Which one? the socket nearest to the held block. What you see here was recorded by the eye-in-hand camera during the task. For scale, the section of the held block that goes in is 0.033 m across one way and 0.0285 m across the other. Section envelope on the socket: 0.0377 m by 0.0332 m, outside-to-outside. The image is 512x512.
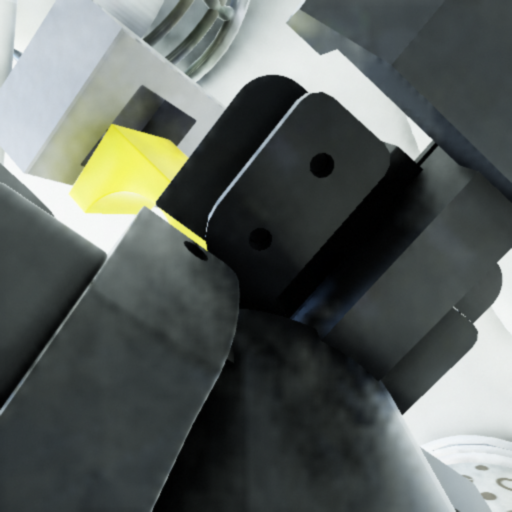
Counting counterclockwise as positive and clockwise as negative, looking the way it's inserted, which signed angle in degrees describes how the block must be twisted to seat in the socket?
-7°

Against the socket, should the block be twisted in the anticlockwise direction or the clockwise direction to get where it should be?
clockwise

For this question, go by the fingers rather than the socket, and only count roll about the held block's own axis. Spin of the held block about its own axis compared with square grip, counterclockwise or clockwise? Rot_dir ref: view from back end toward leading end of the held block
Counterclockwise

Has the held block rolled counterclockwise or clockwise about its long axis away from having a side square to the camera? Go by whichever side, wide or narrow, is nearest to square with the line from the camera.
Counterclockwise
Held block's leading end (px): [121, 165]
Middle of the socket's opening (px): [143, 141]
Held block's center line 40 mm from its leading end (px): [193, 238]
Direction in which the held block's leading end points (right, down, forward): [-0.68, -0.67, 0.29]
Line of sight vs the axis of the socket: 53°
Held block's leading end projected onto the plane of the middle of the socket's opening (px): [119, 162]
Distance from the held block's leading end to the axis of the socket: 12 mm
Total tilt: 1°
